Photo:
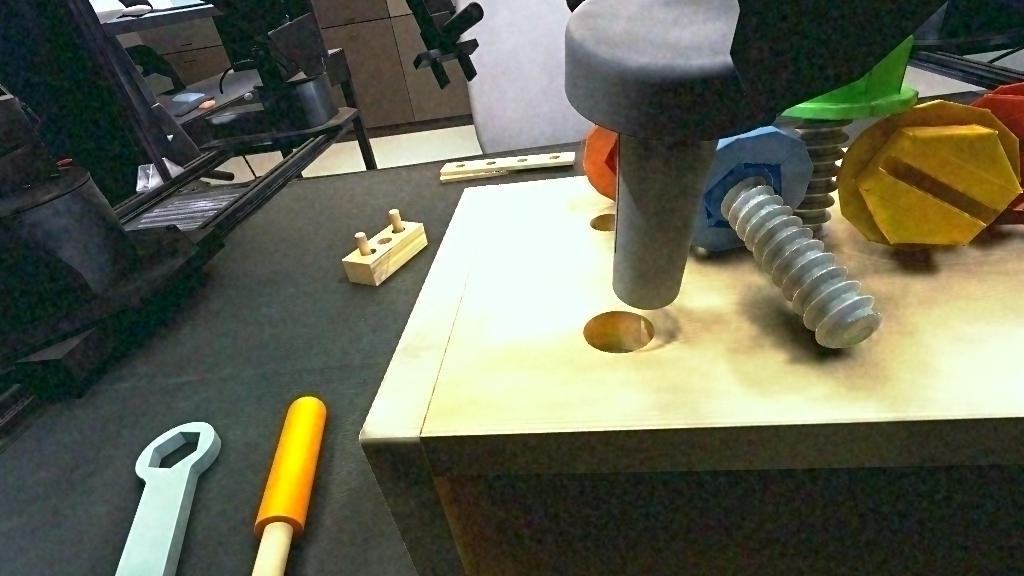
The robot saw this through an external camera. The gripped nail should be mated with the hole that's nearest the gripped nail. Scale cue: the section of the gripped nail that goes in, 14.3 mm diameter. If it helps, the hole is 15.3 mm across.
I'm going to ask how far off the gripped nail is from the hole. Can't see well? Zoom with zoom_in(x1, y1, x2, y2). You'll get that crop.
zoom_in(390, 20, 830, 460)
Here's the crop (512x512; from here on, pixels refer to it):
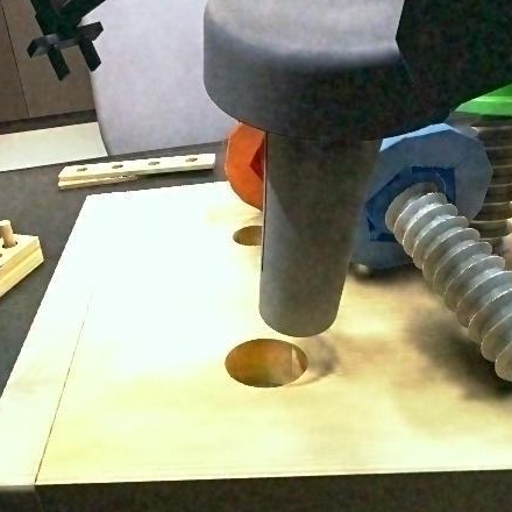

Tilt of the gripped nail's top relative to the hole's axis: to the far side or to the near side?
near side

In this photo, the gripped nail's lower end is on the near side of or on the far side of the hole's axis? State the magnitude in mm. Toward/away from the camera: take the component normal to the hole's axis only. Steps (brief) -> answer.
Leading end at (297, 309), hole at (265, 361)
Gap along the axis ≈ 9.7 mm
Pushed straight in, it lands at (297, 351)
Its miss has a component of 9.4 px to the far side
Scale that way ≈ 3.17 px/mm
Offset = 9.4 / 3.17 = 3.0 mm
=> far side, 3.0 mm

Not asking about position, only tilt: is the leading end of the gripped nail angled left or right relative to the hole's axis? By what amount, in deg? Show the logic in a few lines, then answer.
Leading end at (297, 309)
50 mm back along its center line: (336, 35)
If it were straight, that would be at (293, 9)
The difference has a component of 37.1 px right
At about 7.96 px/mm, that's 37.1 / 7.96 = 4.7 mm
Its top leans asin(4.7 / 50) = 5° that way, so its leading end points left
=> left, 5°

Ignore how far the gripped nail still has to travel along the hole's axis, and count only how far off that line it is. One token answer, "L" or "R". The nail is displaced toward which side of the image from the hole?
R

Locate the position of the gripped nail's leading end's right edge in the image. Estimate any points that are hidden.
(336, 310)

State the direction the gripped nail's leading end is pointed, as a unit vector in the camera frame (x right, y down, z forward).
[0.09, 0.67, 0.74]
